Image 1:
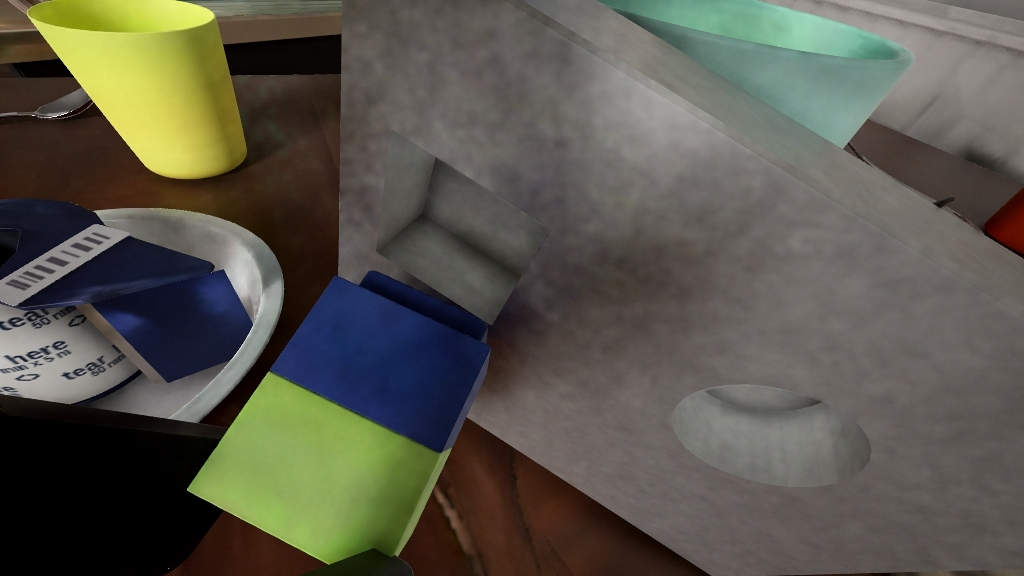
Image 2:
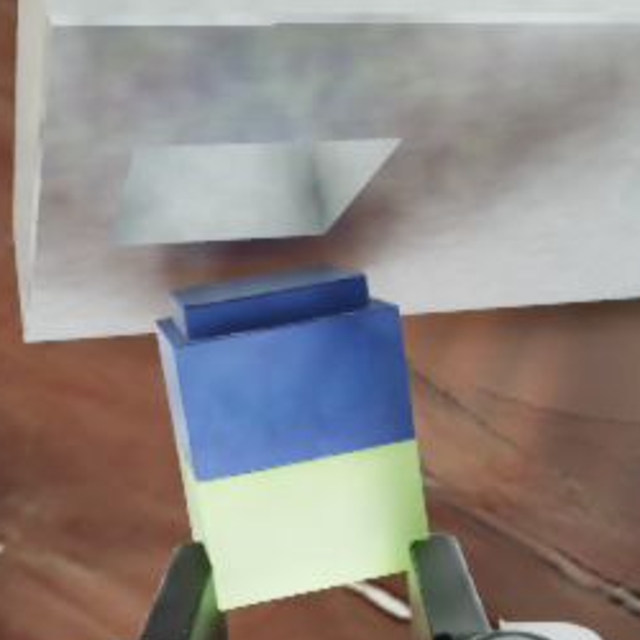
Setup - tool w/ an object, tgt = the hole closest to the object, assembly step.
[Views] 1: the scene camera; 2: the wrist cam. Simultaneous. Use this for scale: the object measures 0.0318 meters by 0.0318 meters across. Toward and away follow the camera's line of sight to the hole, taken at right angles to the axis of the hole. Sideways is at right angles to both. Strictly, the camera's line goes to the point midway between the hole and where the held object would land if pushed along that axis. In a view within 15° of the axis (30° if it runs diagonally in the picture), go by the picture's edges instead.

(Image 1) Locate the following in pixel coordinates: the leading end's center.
(433, 313)

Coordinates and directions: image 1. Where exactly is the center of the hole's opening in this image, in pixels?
(448, 242)

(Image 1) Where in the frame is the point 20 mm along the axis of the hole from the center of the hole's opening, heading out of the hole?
(390, 301)

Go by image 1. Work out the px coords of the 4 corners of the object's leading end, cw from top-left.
(364, 264), (489, 321), (486, 350), (393, 307)

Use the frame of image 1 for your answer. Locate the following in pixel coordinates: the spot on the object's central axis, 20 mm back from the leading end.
(386, 397)

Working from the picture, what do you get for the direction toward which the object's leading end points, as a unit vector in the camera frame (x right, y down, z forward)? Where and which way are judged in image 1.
[0.40, -0.84, 0.36]

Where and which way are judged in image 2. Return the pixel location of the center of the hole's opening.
(243, 196)

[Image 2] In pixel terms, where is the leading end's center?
(261, 283)

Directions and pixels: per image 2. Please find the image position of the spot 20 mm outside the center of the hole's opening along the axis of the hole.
(262, 336)

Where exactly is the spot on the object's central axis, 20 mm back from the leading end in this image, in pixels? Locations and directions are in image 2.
(282, 411)

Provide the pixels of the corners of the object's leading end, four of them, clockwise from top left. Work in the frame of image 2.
(166, 291), (326, 262), (372, 274), (184, 308)

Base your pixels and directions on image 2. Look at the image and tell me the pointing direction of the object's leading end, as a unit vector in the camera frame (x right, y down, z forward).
[-0.16, -0.97, -0.20]

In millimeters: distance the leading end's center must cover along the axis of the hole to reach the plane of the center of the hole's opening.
8.5 mm

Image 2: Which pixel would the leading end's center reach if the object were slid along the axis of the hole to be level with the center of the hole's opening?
(254, 230)

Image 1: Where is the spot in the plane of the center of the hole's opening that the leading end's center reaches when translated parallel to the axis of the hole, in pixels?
(453, 290)

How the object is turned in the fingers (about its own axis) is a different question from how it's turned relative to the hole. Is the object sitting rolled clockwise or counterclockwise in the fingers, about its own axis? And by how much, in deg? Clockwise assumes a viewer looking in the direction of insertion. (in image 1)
clockwise, 14 degrees

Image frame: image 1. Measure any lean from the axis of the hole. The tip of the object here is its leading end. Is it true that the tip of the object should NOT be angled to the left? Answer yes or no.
yes

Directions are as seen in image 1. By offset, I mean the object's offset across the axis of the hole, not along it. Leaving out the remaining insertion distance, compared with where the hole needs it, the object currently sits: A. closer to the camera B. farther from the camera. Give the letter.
B

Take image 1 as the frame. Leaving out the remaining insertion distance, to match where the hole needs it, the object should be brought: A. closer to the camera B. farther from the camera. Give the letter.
A

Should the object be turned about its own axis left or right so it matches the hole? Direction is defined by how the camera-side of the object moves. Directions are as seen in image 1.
right

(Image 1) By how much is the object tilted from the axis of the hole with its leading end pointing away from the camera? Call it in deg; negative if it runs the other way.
-19

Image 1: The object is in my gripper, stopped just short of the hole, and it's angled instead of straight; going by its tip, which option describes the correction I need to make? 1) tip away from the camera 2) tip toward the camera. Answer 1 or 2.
1
